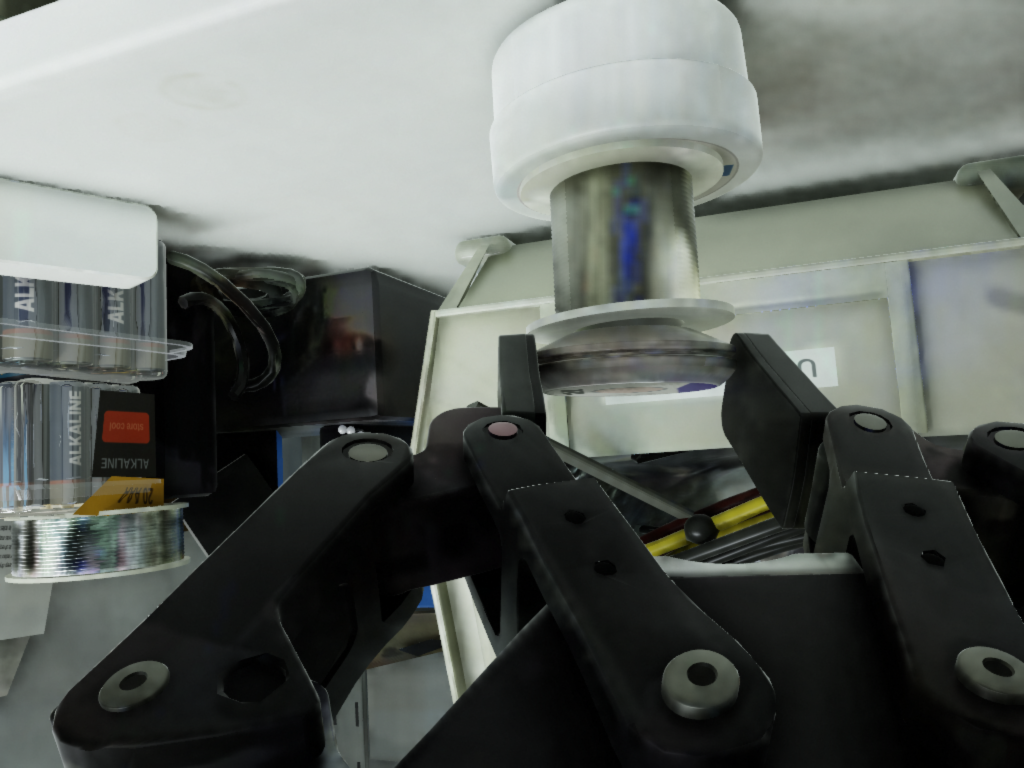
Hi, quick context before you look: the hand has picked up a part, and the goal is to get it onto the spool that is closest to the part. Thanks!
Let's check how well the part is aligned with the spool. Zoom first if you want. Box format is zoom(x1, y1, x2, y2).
zoom(430, 170, 780, 520)
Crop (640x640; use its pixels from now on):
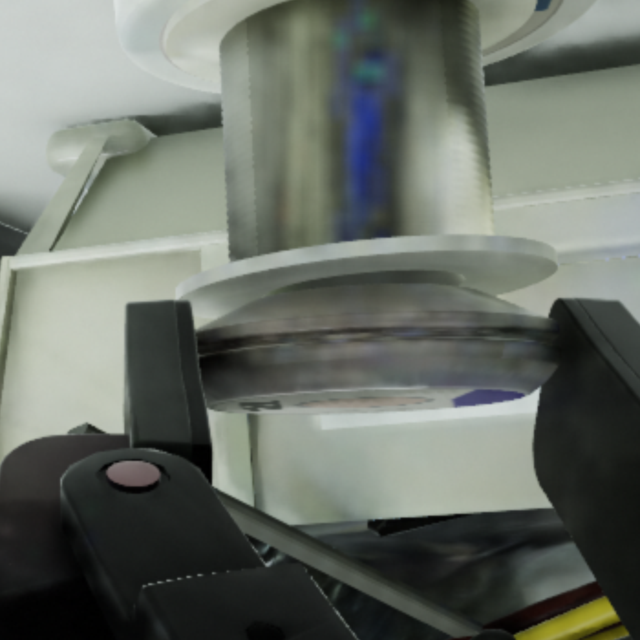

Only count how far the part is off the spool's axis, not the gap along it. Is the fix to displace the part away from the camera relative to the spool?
Yes

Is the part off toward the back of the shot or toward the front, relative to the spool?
Toward the front

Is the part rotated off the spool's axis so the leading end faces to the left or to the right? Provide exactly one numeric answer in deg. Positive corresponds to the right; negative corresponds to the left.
+2

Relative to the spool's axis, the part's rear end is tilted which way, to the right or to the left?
Left
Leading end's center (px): (363, 302)
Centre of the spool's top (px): (361, 291)
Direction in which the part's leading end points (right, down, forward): [-0.03, -1.00, 0.09]
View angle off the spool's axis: 81°
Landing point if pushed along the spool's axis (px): (362, 287)
